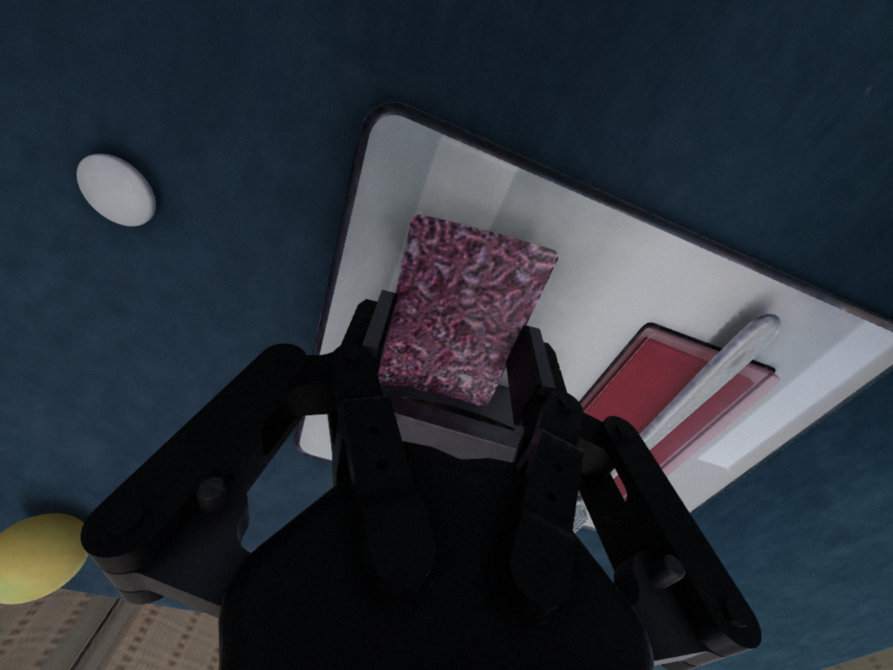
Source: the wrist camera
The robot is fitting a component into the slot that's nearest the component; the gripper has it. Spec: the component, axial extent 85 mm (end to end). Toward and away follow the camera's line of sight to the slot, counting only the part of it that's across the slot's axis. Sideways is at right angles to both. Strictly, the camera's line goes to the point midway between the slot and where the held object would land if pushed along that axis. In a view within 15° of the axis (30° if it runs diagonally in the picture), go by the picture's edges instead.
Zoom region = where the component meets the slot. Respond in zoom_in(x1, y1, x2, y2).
zoom_in(260, 170, 540, 450)
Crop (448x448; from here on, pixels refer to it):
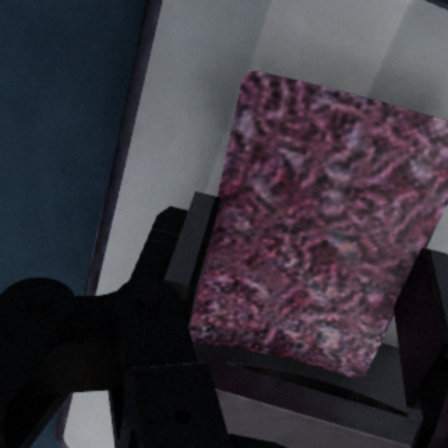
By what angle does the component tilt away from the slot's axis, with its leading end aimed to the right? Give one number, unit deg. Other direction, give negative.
+4.9
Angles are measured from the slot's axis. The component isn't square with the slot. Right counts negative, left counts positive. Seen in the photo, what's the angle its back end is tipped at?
4.9°
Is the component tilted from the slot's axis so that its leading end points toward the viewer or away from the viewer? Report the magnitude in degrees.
Away, 4.1°
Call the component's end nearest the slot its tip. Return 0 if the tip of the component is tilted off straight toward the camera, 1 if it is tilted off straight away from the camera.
1
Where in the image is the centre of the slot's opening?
(324, 387)
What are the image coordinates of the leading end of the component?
(276, 358)
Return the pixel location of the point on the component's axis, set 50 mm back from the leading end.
(322, 226)
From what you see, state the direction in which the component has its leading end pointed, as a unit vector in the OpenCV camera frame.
[-0.26, 0.77, 0.58]
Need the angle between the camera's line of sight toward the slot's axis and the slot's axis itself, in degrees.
48.3°
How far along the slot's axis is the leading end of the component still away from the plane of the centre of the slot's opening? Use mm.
3.3 mm
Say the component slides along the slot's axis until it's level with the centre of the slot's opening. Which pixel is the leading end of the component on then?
(272, 365)
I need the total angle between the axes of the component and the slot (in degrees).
6.4°
